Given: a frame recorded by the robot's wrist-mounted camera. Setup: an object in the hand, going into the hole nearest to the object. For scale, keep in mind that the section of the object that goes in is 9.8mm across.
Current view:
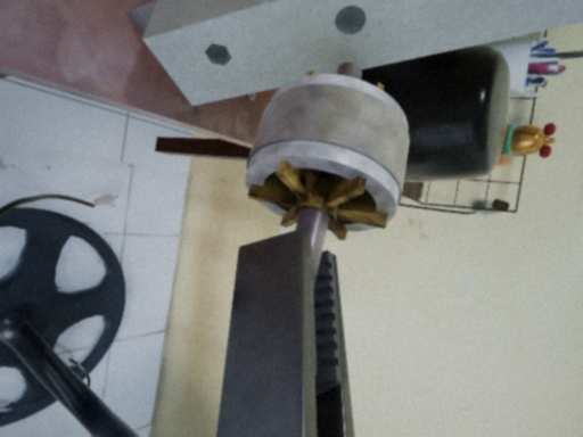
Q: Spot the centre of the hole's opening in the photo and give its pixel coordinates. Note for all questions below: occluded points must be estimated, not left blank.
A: (350, 20)
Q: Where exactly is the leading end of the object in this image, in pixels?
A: (349, 72)
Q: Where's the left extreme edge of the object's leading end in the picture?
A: (336, 71)
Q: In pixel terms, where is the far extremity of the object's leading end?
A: (349, 81)
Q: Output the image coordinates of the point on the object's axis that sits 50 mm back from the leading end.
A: (322, 181)
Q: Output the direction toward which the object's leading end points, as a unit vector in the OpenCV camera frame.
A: [0.24, -0.89, 0.38]
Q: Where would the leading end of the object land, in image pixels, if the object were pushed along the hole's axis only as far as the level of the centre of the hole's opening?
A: (348, 25)
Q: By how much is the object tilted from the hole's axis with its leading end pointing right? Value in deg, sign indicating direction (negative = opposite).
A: 11
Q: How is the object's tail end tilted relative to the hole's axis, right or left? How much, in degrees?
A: left, 11 degrees
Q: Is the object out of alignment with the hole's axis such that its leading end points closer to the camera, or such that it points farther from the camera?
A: closer
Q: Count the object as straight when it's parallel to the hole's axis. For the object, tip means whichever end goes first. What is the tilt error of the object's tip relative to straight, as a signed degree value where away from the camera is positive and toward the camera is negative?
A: -4°
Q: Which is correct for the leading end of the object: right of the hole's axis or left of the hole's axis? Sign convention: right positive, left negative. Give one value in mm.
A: -0.7
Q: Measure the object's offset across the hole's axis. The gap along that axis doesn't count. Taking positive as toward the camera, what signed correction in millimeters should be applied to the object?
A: +2.0 mm
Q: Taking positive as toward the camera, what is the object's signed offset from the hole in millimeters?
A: -2.0 mm
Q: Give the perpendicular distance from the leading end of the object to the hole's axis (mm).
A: 2.1 mm
